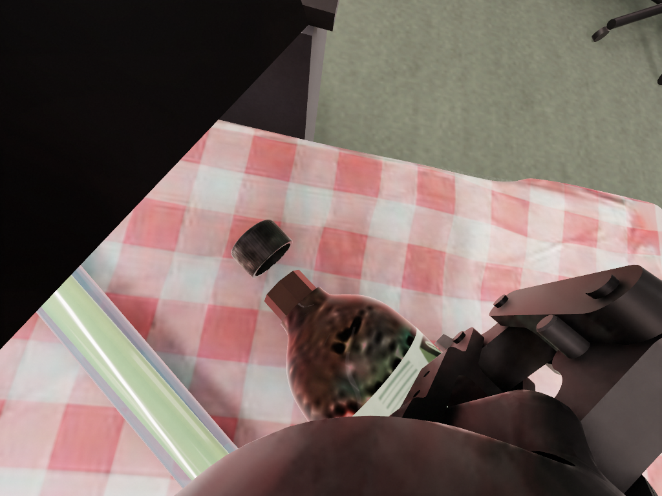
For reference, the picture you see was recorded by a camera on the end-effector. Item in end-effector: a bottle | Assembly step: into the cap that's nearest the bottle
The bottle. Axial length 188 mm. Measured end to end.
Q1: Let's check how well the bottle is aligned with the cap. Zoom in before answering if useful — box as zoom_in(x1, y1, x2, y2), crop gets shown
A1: zoom_in(160, 200, 400, 440)
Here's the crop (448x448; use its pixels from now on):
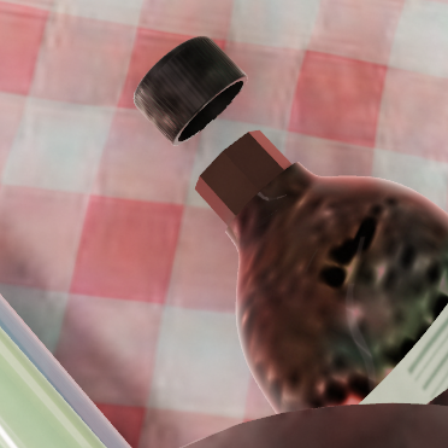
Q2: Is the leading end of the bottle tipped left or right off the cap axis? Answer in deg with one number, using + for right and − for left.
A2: 0
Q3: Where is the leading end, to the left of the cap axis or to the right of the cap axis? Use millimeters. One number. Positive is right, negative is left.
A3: -5.9
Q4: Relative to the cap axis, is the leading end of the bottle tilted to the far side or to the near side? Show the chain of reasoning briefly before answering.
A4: Leading end at (227, 158)
50 mm back along its center line: (357, 298)
If it were straight, that would be at (356, 293)
The difference has a component of 5.4 px to the near side
At about 0.96 px/mm, that's 5.4 / 0.96 = 5.6 mm
Its tail end leans asin(5.6 / 50) = 6° that way, so its leading end points to the far side
So: far side
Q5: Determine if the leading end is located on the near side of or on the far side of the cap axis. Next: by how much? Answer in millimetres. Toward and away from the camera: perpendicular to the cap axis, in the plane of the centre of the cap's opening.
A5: near side, 4.4 mm
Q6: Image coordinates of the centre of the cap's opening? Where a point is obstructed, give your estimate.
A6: (211, 111)
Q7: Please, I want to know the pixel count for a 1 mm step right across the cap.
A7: 3.6
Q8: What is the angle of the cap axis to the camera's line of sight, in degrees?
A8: 80 degrees
